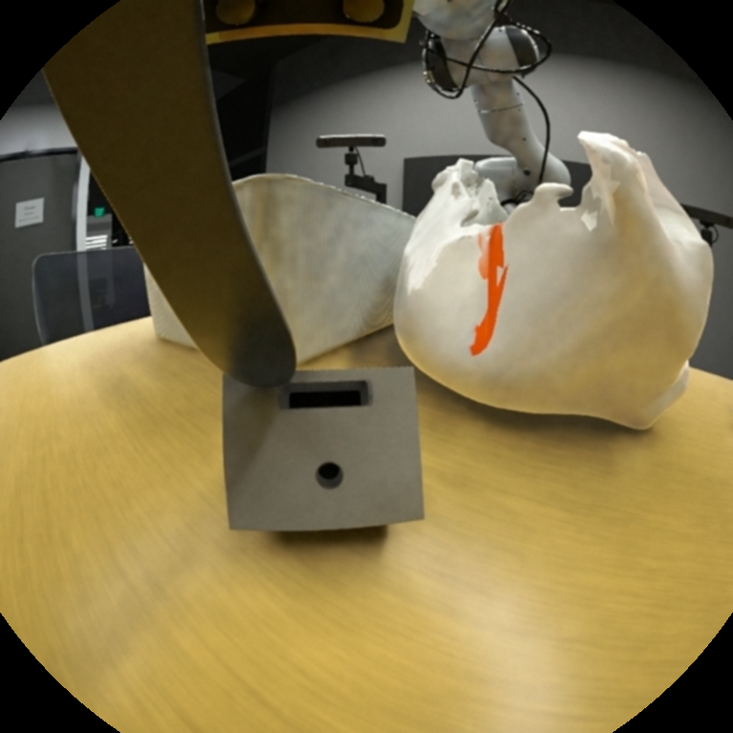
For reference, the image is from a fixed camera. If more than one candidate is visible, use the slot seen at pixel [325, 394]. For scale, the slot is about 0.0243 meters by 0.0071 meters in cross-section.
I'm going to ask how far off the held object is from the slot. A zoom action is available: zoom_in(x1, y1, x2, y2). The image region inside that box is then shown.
zoom_in(140, 200, 420, 480)
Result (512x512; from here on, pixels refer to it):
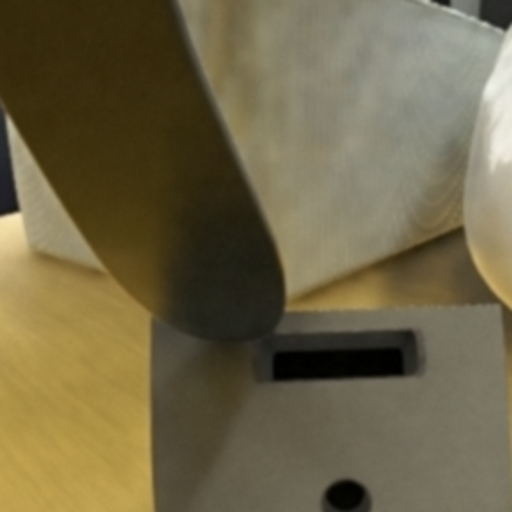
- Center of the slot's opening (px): (338, 355)
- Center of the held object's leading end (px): (234, 336)
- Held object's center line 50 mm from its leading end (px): (116, 131)
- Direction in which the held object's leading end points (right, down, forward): [-0.12, 0.34, 0.93]

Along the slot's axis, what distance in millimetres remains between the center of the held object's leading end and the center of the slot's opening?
Unclear when looking along the axis: probably 0 to 9 mm. A side view would help.
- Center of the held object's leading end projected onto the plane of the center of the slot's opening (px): (235, 338)

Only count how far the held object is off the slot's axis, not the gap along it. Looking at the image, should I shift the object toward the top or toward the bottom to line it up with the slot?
Shift it toward the bottom of the image.

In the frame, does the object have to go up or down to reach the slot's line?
It has to go down in the frame.

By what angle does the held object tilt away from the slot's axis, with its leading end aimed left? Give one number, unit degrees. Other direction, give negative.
-0.9

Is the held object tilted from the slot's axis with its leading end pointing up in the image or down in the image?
Down

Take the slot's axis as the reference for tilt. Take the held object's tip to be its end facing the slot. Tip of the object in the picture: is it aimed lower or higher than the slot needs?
lower
